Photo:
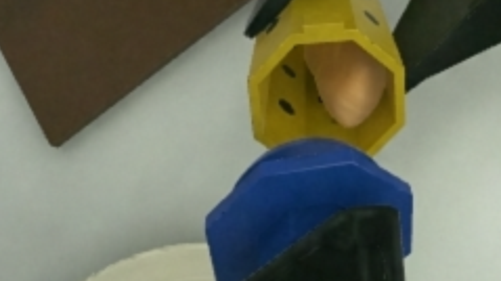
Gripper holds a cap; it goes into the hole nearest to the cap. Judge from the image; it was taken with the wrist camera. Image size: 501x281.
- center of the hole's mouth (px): [328, 104]
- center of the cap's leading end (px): [308, 189]
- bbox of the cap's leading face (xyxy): [234, 134, 378, 239]
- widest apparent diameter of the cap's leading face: 145 px
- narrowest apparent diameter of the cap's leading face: 102 px
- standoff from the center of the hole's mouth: 28 mm
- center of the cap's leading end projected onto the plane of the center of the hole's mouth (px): [307, 125]
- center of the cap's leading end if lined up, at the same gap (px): [333, 164]
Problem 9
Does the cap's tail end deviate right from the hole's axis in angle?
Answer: yes
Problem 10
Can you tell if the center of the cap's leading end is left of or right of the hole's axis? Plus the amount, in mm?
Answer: left, 6 mm
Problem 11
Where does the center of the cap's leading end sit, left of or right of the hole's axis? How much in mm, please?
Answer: left, 6 mm
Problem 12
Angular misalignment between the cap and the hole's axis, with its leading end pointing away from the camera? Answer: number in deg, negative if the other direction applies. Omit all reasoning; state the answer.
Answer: -10
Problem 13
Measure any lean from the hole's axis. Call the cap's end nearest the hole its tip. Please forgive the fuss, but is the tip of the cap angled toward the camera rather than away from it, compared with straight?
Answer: Yes
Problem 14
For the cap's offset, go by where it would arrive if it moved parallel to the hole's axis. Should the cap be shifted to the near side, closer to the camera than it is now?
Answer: Yes
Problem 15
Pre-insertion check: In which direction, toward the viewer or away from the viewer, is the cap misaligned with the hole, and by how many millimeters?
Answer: Away from the viewer, 7 mm
